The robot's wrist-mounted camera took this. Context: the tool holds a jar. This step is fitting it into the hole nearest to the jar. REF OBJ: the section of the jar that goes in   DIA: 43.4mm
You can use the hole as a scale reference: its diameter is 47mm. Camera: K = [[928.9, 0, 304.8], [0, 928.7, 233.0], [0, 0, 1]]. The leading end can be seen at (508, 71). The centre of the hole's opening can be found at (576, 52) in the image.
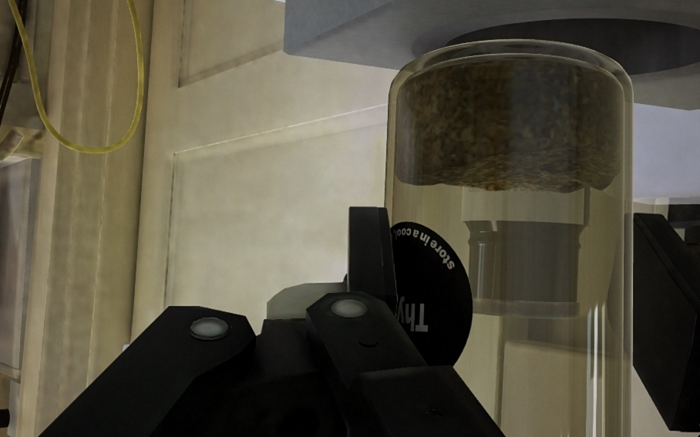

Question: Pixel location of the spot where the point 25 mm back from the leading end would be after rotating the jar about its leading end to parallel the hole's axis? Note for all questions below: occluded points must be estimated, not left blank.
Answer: (502, 207)
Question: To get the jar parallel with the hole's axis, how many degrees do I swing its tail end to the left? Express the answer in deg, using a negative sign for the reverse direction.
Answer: 1
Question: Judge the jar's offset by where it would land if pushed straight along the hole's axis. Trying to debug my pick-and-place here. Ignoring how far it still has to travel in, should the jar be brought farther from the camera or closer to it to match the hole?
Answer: Closer
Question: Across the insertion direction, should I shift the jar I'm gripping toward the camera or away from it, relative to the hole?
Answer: I should shift it toward the camera.
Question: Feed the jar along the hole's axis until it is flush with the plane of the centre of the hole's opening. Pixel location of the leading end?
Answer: (508, 55)
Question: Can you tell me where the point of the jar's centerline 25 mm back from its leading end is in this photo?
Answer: (505, 206)
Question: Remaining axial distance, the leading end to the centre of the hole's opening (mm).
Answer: 2.9 mm
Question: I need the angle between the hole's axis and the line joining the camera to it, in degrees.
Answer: 77°
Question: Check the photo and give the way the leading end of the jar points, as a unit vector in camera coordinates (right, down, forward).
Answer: [0.05, -0.99, 0.13]
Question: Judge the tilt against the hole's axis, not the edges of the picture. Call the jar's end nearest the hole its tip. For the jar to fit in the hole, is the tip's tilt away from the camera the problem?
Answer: Yes
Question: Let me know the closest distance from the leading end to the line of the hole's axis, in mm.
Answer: 11.9 mm
